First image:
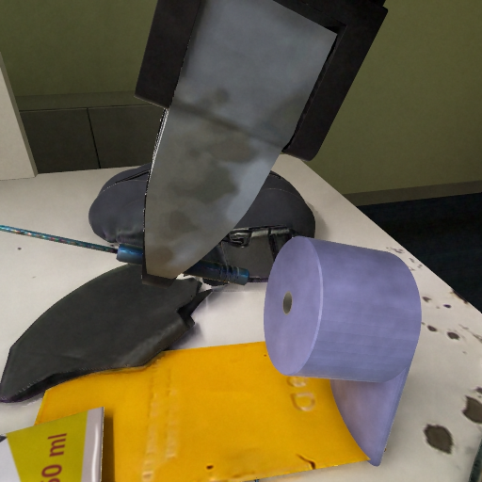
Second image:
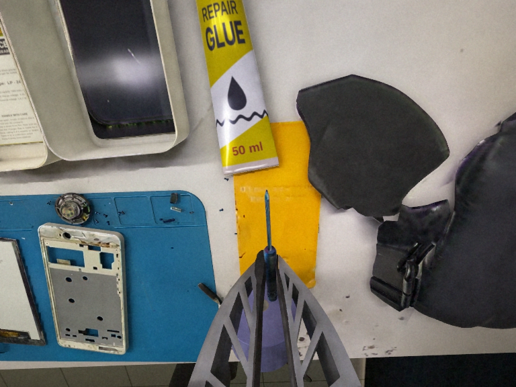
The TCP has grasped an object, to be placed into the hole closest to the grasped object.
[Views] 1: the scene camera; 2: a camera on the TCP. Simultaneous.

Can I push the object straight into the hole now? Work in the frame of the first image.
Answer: No. Tilt the object's tail end 3 deg down in the image and 3 deg away from the camera, pivoting on its leading end. Move the object 7.0 mm down in the image and 3.6 mm towards the camera. Then push it straight in.
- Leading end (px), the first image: (246, 277)
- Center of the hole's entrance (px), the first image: (287, 303)
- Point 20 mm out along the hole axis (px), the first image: (234, 296)
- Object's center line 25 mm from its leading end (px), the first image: (178, 263)
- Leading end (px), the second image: (272, 296)
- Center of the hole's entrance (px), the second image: (261, 305)
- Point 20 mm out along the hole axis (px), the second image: (260, 286)
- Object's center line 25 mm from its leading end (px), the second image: (271, 273)
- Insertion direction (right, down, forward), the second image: [0.05, 0.82, 0.57]
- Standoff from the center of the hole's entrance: 15.4 mm
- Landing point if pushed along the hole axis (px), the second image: (272, 310)
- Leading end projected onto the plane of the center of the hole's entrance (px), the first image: (285, 283)
